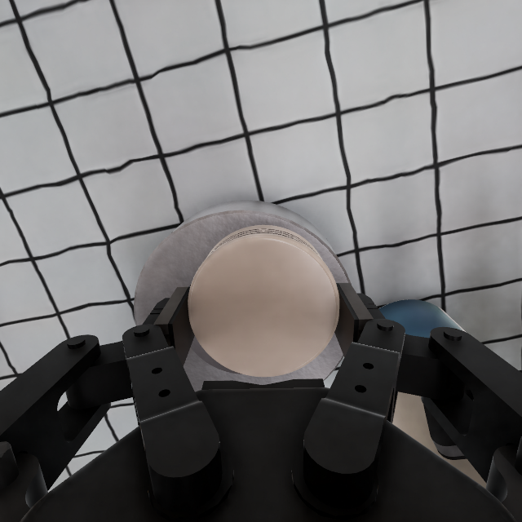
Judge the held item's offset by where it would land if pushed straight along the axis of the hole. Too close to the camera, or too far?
Too close.
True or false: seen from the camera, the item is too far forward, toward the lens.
True
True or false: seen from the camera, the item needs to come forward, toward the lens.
False
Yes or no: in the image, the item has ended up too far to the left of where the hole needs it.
No
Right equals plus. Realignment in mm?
-8.4 mm
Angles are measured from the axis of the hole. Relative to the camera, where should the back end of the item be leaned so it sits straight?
Away from the camera
